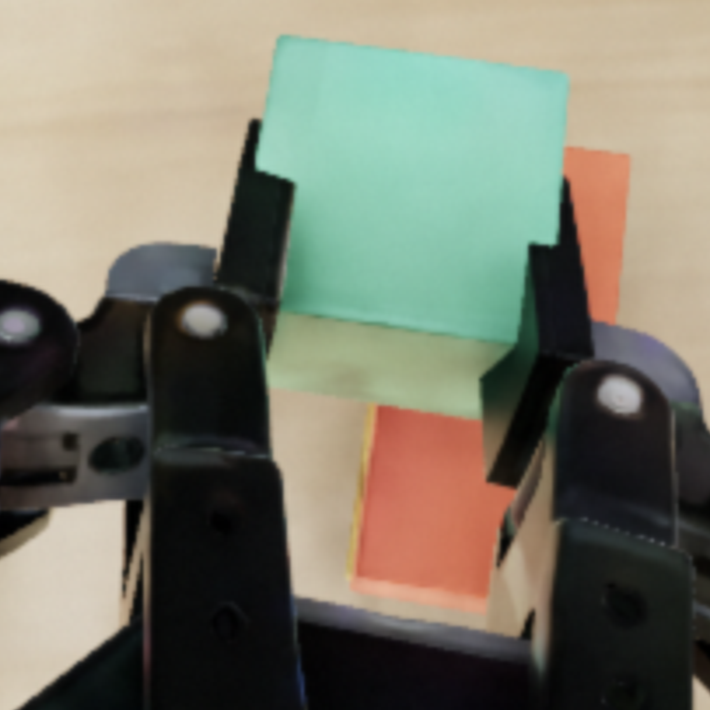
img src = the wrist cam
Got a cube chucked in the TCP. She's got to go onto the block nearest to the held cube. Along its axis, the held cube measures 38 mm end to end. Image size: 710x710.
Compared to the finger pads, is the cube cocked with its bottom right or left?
Right

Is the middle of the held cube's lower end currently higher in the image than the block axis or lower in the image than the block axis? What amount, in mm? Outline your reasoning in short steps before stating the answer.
Bottom at (372, 283), block at (500, 354)
Gap along the axis ≈ 26.7 mm
Pushed straight on, it lands at (365, 329)
Its miss has a component of 26.8 px toward the top of the picture
Scale that way ≈ 5.95 px/mm
Offset = 26.8 / 5.95 = 4.5 mm
Answer: Higher, 4.5 mm

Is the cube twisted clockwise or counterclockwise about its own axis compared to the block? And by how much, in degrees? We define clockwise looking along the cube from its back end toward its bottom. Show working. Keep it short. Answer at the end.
Across its bottom, its midline runs from (247, 264) to (498, 302)
Matched to the block, that would run from (247, 262) to (498, 305)
So it's rolled about 1° counterclockwise
Answer: Counterclockwise, 1°

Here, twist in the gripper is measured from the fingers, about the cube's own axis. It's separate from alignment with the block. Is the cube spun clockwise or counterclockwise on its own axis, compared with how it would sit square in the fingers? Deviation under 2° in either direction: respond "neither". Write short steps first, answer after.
Across its bottom, its midline runs from (247, 264) to (498, 302)
Square in the fingers, that would run from (247, 262) to (498, 305)
So it's rolled about 1° counterclockwise
Answer: neither
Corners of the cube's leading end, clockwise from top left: (265, 154), (508, 190), (487, 423), (228, 382)
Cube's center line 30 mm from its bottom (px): (398, 210)
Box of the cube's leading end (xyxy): [228, 154, 508, 423]
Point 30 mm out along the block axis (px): (527, 305)
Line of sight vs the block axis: 16°
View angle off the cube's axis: 19°
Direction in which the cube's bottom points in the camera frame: [-0.01, 0.36, 0.93]
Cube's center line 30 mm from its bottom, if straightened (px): (381, 215)
